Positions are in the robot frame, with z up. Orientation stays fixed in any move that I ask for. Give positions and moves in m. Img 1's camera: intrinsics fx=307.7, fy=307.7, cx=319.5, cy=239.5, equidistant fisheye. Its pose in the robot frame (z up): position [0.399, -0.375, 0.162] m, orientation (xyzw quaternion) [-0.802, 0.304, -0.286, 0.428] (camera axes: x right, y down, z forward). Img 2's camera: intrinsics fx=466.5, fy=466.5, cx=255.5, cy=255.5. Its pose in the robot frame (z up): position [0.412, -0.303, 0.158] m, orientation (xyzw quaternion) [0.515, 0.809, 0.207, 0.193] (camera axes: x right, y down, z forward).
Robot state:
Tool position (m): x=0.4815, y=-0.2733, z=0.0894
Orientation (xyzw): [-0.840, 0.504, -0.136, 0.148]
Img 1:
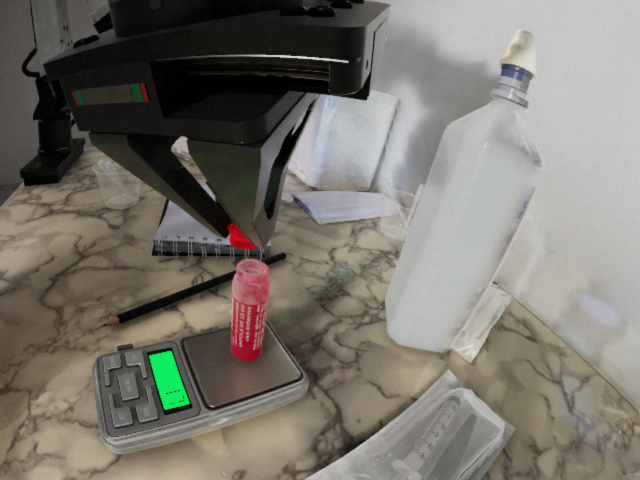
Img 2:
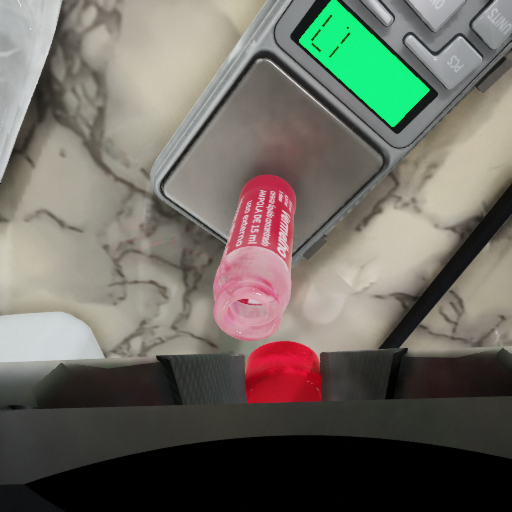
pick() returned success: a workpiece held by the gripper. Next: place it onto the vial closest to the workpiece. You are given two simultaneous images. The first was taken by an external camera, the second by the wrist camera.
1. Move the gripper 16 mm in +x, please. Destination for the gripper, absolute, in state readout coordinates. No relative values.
x=0.4975, y=-0.2733, z=0.0894
